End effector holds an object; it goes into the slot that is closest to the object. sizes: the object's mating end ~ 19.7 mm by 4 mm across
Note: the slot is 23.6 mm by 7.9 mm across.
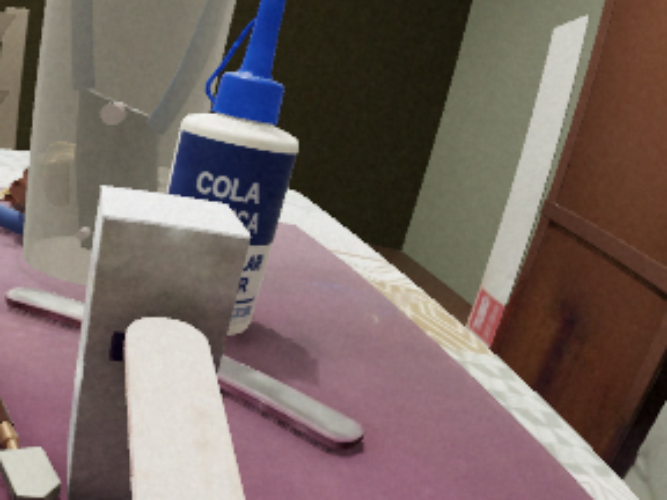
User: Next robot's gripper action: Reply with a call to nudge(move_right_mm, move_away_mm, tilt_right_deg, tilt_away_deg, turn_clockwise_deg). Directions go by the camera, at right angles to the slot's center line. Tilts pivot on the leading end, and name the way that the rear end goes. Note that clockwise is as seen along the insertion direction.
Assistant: nudge(-2.8, 11.8, 3, -6, -1)

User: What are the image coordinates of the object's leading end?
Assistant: [163, 324]

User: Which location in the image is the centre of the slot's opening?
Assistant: [158, 351]

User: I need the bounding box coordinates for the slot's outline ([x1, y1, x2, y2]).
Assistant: [112, 332, 204, 368]

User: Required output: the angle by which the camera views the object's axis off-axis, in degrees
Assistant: 31°
